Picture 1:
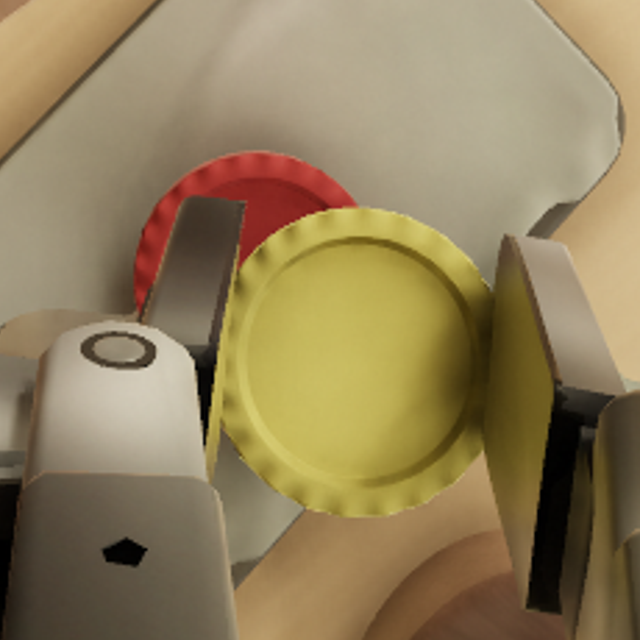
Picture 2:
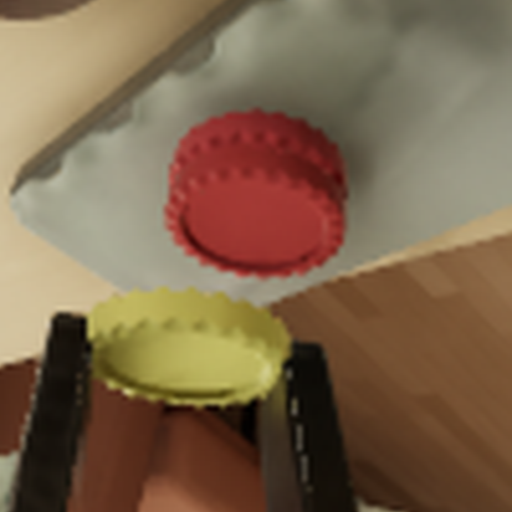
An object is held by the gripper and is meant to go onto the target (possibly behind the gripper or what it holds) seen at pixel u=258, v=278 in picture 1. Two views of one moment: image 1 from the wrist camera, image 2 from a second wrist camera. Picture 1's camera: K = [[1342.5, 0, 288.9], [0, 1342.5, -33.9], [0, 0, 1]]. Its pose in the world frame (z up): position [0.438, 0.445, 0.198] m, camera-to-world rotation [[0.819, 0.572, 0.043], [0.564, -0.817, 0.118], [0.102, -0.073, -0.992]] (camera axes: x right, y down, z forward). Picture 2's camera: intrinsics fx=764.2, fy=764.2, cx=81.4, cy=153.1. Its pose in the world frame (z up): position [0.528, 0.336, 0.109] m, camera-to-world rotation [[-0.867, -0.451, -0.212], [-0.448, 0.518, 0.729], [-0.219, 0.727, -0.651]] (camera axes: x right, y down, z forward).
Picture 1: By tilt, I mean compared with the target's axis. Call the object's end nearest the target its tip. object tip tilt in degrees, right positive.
5

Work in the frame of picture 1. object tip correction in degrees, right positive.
-5

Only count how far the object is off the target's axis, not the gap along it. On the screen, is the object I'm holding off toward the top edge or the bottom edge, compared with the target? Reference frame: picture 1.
bottom

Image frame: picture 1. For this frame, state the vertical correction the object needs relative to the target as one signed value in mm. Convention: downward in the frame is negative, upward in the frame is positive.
+4 mm

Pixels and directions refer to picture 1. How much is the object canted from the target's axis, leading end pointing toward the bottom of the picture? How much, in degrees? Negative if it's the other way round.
6

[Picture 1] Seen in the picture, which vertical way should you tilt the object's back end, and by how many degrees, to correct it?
Down, 6°

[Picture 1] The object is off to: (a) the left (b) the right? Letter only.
b

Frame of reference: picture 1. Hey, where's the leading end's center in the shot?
(356, 354)

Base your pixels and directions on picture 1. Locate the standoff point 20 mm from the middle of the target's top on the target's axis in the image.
(272, 306)

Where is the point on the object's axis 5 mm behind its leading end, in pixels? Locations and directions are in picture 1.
(359, 359)

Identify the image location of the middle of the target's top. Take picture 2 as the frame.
(252, 230)

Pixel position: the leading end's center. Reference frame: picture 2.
(184, 333)

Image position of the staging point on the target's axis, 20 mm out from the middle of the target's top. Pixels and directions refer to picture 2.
(243, 327)

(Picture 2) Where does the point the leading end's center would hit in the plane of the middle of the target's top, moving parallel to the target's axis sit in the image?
(202, 209)

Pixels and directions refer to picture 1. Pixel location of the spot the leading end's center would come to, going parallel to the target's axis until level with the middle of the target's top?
(326, 312)
